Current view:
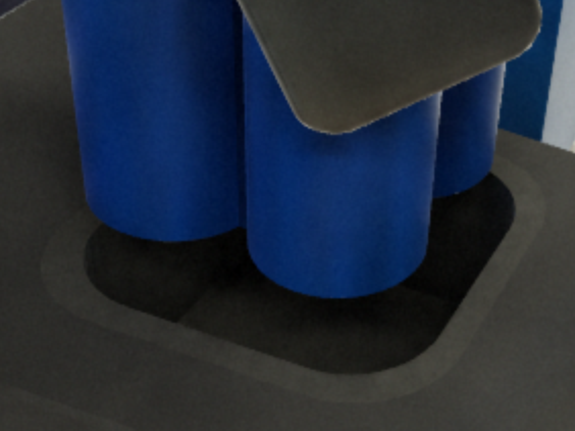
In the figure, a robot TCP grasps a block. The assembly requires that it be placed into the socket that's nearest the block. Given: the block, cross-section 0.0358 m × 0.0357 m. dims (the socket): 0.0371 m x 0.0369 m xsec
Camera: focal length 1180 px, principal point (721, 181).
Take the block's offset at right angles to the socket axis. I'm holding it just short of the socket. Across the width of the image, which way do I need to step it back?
To the right.

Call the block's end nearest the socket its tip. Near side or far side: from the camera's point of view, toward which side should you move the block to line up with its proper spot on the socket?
Near side

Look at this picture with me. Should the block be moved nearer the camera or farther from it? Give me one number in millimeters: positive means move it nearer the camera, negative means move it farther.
+7.0 mm

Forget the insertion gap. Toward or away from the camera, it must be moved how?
Toward the camera
